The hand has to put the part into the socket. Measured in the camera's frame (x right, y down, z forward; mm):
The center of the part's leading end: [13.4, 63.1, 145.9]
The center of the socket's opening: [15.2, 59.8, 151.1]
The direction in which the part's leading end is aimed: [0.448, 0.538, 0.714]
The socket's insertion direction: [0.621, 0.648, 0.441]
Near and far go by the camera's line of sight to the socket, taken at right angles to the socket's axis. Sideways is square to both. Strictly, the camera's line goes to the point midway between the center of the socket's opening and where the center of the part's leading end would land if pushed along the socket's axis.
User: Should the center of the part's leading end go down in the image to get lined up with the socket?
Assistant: No
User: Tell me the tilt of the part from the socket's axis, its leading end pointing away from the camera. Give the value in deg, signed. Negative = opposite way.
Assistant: 19
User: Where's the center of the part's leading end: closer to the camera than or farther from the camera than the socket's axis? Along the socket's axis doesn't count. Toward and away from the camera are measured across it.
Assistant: Closer
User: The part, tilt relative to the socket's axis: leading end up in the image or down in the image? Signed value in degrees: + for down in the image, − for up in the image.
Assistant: -3
